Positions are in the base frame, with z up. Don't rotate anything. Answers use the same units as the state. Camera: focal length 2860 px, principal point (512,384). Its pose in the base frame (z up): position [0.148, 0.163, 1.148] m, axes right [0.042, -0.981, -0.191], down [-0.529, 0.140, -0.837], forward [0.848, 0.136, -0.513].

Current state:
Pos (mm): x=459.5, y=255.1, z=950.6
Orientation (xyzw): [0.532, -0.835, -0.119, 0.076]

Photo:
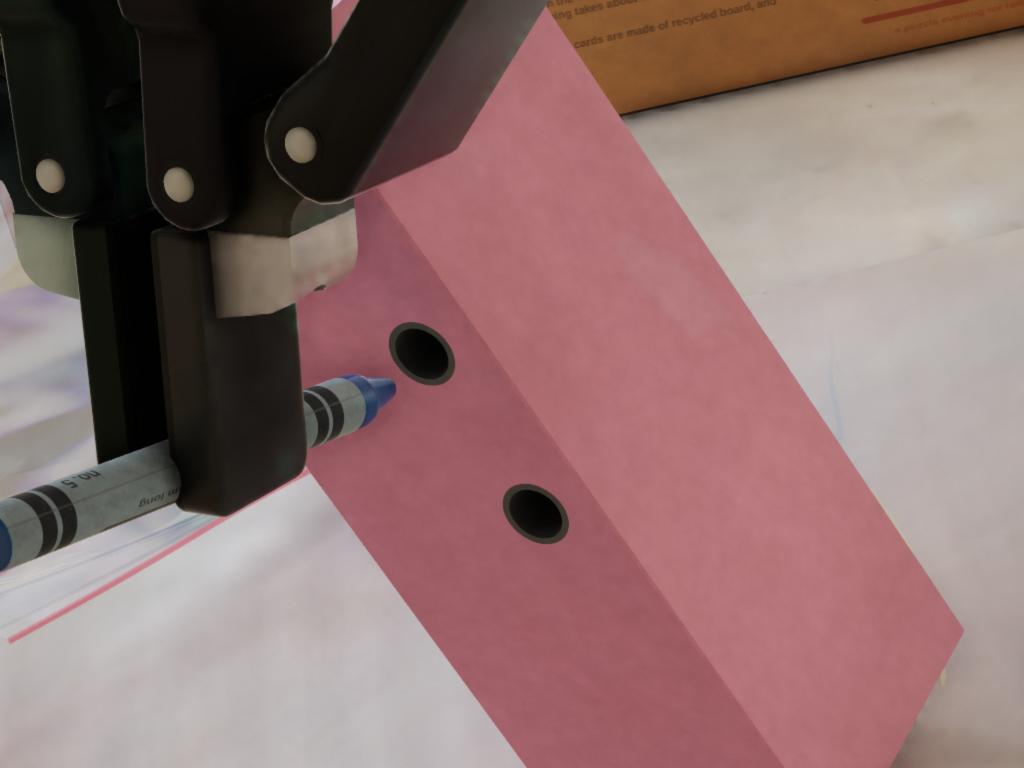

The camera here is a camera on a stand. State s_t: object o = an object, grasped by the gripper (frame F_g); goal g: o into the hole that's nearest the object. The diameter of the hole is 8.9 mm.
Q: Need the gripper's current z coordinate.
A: 950.6
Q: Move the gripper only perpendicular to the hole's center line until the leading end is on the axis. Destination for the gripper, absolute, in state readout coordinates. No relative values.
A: x=459.4, y=254.9, z=950.4
